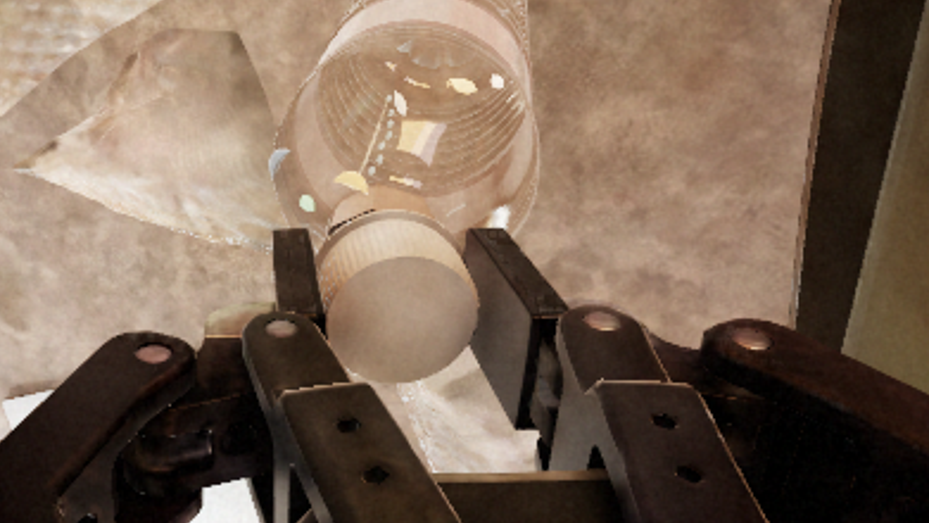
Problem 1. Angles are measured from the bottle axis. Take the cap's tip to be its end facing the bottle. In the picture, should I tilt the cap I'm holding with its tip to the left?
No
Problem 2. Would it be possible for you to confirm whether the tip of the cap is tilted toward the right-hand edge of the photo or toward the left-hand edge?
It is tilted toward the left-hand edge.
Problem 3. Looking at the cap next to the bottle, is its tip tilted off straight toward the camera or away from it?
Its tip is tilted off away from the camera.
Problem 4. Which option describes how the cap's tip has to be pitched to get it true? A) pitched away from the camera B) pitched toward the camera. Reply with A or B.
B
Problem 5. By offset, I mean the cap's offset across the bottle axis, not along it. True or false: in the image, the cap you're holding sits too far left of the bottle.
False
